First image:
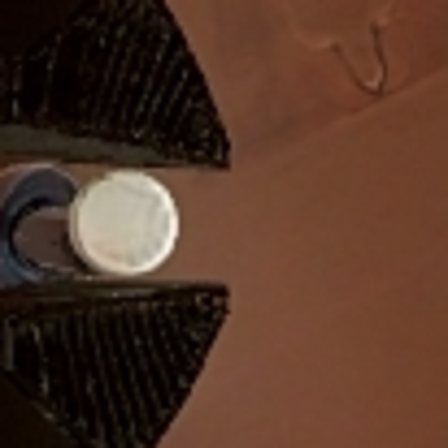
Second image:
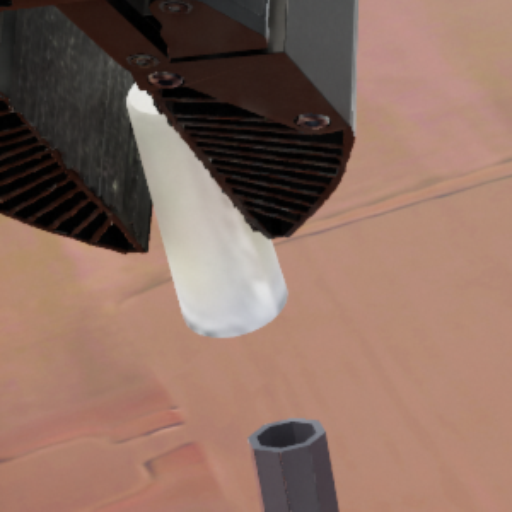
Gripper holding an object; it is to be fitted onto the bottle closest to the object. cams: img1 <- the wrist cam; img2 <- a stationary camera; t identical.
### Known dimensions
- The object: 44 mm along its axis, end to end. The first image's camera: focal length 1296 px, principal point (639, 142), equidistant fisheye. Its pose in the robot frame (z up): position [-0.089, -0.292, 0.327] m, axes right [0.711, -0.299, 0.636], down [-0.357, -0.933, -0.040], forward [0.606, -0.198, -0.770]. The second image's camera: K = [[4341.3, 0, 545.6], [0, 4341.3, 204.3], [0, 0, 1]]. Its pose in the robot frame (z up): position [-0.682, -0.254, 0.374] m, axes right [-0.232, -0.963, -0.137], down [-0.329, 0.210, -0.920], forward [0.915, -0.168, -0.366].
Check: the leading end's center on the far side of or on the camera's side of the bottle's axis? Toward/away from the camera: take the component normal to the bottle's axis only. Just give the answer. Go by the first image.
Camera's side

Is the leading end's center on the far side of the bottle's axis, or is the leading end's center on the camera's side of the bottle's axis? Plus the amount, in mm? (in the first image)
2.6 mm to the camera's side

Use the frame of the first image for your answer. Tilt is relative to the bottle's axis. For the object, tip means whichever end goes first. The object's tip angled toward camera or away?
away

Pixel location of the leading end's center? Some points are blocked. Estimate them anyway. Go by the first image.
(117, 224)

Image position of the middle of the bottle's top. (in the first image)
(92, 242)

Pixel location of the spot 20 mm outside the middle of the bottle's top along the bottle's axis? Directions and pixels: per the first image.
(122, 246)

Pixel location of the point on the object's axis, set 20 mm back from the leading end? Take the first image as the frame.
(120, 224)

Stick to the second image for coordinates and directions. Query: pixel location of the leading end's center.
(235, 303)

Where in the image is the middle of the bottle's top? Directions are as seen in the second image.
(286, 434)

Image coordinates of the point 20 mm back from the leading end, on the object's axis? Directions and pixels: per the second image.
(206, 206)

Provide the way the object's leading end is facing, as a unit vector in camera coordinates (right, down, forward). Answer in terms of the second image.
[0.19, 0.79, 0.58]

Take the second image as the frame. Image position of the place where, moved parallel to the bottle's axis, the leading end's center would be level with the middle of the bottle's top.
(260, 442)

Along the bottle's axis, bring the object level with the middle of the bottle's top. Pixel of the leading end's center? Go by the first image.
(81, 221)

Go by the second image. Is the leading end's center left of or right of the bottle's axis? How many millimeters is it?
4.5 mm left

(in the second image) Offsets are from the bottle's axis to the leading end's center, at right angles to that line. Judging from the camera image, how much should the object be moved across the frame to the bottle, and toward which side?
4.5 mm toward the right
